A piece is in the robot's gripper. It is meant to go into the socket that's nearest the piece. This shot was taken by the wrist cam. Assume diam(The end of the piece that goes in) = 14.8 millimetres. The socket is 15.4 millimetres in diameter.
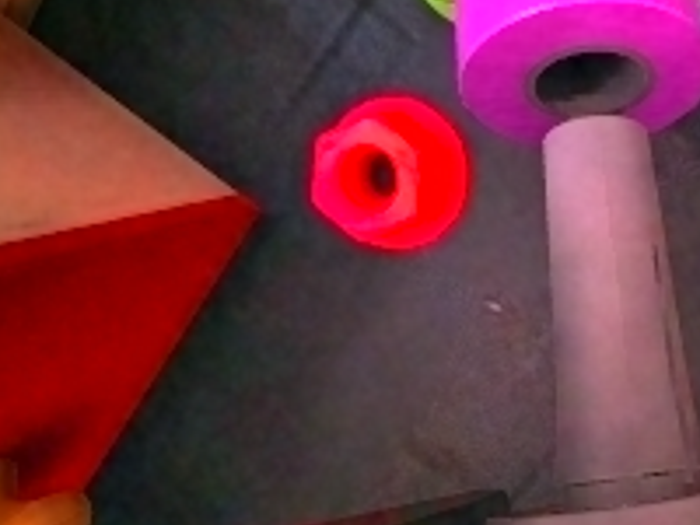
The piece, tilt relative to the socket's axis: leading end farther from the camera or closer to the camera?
Closer
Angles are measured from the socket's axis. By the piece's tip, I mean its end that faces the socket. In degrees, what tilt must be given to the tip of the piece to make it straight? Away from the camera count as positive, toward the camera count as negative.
+5°
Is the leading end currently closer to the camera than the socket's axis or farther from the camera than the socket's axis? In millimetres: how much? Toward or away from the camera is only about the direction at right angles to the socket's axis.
Farther, 1.8 mm
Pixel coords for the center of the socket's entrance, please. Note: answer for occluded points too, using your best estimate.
(590,85)
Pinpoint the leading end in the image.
(595,137)
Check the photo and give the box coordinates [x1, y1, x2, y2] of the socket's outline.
[534, 51, 645, 114]
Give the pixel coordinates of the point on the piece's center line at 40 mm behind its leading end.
(629,449)
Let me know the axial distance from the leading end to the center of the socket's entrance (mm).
7.2 mm
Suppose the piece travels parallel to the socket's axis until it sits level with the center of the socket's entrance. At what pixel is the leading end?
(590,92)
